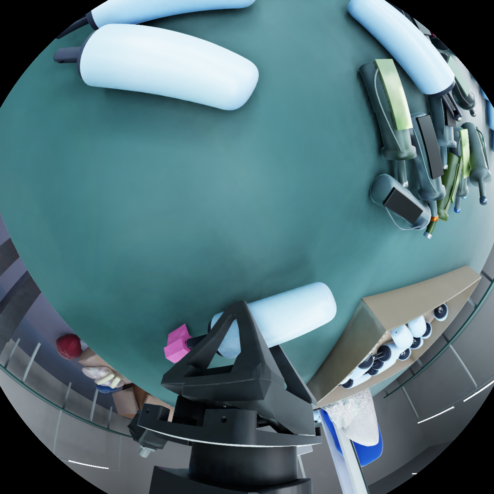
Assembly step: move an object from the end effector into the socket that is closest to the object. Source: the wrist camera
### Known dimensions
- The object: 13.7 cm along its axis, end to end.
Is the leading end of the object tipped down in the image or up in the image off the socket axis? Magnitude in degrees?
up, 12°
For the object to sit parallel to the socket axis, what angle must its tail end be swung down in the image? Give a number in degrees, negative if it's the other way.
-12
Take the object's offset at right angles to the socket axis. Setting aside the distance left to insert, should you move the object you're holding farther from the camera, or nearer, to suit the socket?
Farther
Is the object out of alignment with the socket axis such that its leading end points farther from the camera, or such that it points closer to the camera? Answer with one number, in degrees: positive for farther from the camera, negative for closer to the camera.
-2
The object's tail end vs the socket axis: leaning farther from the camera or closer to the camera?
farther
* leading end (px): [186, 345]
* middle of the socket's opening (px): [190, 344]
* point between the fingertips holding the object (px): [250, 318]
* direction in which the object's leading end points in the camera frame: [-0.87, 0.42, 0.26]
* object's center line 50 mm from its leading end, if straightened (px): [223, 323]
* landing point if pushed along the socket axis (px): [186, 345]
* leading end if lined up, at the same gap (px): [190, 344]
